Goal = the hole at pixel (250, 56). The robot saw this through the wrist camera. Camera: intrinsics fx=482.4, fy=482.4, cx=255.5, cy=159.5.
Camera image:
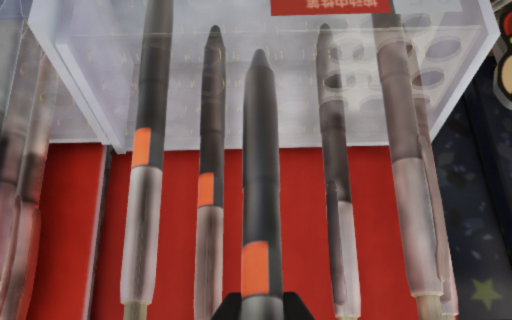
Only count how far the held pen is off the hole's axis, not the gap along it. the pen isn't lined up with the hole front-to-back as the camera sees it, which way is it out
forward, toward the camera

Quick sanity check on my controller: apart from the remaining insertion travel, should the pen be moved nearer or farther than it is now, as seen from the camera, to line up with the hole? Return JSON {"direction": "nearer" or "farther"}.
{"direction": "farther"}

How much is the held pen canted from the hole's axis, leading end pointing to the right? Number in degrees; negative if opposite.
1

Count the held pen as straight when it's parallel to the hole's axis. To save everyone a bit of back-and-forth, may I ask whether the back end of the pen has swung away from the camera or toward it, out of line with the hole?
Toward

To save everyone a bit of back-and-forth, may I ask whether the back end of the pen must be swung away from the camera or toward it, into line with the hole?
Away

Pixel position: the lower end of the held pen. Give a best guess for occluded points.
(259, 51)

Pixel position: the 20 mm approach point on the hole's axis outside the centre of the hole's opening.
(251, 101)

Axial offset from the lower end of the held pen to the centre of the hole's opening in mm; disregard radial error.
2.6 mm

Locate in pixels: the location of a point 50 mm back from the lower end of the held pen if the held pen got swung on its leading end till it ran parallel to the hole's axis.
(264, 181)

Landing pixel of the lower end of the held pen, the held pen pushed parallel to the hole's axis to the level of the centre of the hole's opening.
(259, 45)

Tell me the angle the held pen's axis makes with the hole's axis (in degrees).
10 degrees
